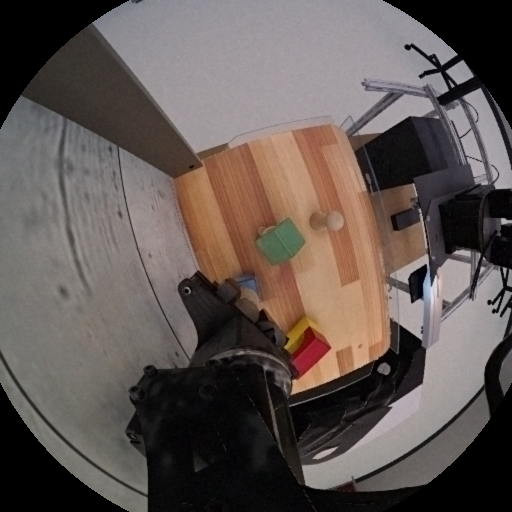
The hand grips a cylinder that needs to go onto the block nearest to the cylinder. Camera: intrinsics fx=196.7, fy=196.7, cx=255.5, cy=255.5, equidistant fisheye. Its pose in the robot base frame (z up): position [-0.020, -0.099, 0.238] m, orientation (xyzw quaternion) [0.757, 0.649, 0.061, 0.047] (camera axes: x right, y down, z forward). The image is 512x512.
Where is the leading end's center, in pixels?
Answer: (243, 300)

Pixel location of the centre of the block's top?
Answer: (245, 293)

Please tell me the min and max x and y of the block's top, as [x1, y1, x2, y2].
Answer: [229, 277, 261, 308]

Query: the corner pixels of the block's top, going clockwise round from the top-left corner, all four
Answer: (229, 283), (255, 277), (261, 302), (236, 308)

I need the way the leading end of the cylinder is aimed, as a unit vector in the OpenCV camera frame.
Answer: [0.00, -0.16, 0.99]

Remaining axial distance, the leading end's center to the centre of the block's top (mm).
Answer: Unclear from this far: roughly 12 to 35 mm. A closer look would help.

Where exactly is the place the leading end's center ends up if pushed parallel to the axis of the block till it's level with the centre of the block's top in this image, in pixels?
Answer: (244, 290)

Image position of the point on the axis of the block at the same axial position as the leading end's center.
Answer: (245, 304)

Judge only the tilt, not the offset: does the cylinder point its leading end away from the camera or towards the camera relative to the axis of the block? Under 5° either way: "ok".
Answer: ok

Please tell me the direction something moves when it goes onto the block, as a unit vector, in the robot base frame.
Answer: [0.00, 0.00, -1.00]

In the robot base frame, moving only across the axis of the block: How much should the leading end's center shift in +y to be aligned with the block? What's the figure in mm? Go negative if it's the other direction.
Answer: 0.9

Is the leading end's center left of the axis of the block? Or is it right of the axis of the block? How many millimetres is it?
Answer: 1.7 mm left

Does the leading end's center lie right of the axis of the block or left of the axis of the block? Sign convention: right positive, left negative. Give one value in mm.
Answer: -1.7
